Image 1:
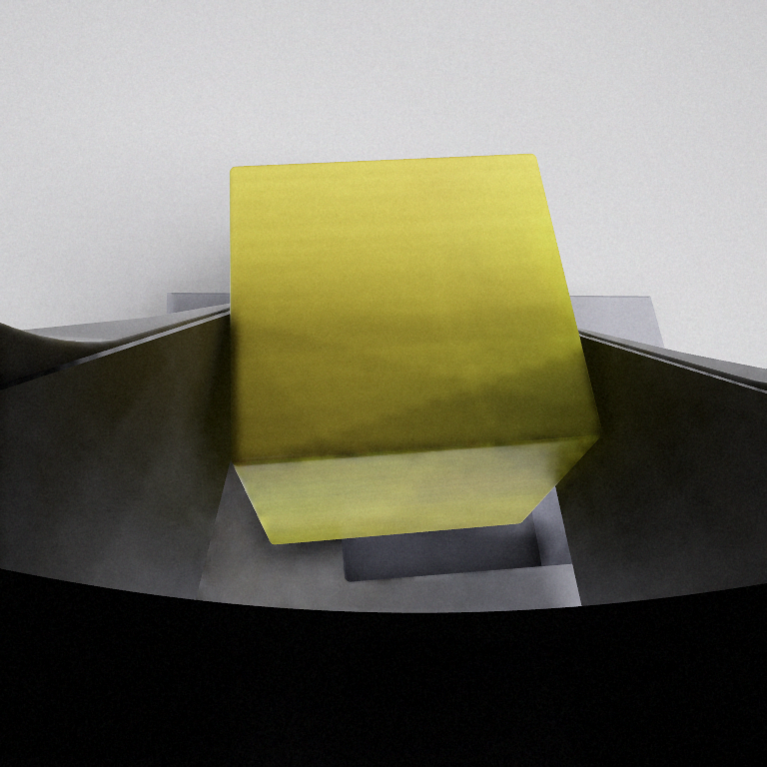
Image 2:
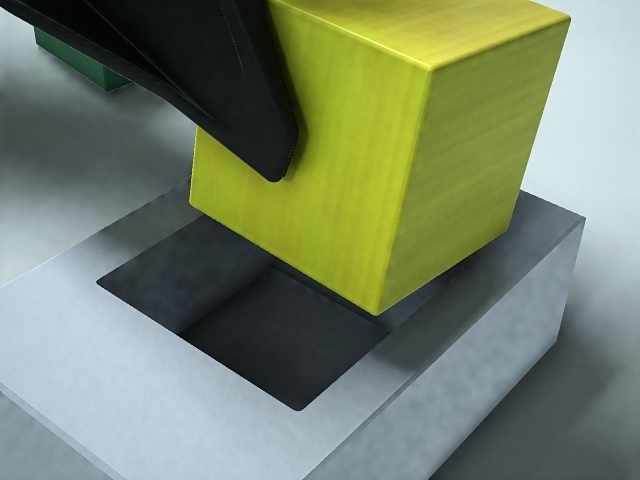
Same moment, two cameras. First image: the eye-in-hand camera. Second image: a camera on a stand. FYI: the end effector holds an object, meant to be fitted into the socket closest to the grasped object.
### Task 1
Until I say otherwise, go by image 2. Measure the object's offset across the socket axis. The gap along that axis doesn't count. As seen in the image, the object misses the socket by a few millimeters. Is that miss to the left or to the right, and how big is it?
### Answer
To the right, 14.2 mm
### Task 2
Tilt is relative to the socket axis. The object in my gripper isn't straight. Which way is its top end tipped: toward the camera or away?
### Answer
Away from the camera.
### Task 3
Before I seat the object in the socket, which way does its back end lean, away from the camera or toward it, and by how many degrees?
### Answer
Away from the camera, by 5 degrees.
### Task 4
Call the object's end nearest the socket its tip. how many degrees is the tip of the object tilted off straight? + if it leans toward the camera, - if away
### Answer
+5°
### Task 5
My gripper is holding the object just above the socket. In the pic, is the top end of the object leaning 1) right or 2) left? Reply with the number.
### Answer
1
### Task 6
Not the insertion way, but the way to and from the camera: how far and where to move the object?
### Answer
11.0 mm closer to the camera
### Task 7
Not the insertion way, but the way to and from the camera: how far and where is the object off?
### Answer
11.0 mm too far from the camera
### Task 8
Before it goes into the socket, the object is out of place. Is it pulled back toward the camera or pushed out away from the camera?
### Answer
Pushed out
